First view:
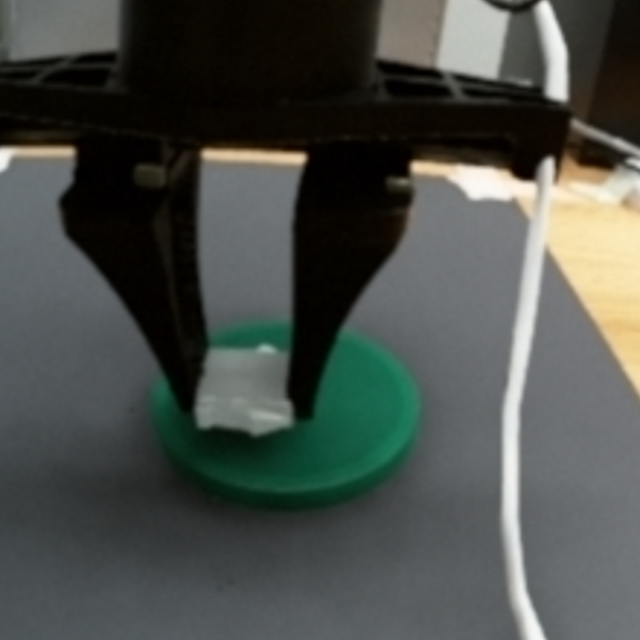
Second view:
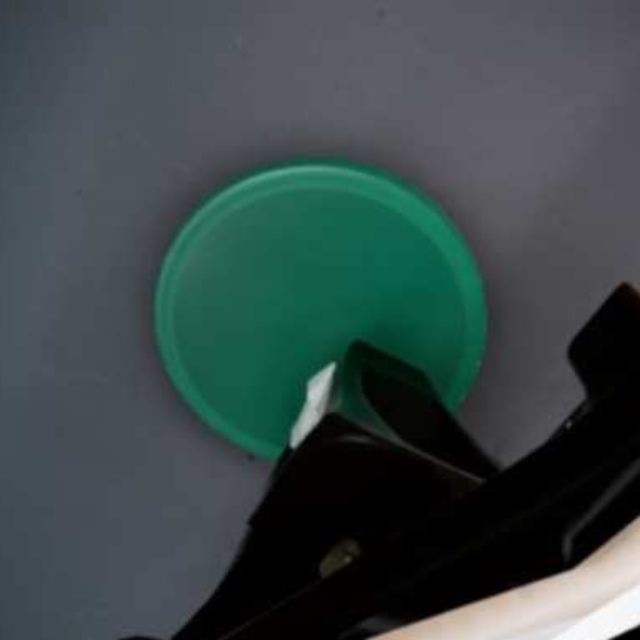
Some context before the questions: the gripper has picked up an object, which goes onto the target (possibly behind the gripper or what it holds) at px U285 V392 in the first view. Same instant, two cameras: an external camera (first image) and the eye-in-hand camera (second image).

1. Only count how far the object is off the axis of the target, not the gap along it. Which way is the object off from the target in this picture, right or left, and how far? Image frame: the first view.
Left, 11 mm
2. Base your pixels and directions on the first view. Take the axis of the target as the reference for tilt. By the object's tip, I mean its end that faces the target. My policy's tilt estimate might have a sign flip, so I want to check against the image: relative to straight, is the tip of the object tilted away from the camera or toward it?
The tip is tilted away from the camera.
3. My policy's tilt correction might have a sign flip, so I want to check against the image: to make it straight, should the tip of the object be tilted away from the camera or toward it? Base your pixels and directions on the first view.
The tip should be tilted toward the camera.
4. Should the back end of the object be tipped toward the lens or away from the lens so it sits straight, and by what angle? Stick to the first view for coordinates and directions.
Away from the lens, 3°
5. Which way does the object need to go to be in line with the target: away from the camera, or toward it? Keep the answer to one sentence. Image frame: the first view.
It needs to go away from the camera.
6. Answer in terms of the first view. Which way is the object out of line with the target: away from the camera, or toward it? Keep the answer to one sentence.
It is out of line toward the camera.
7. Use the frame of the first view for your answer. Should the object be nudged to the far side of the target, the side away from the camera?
Yes
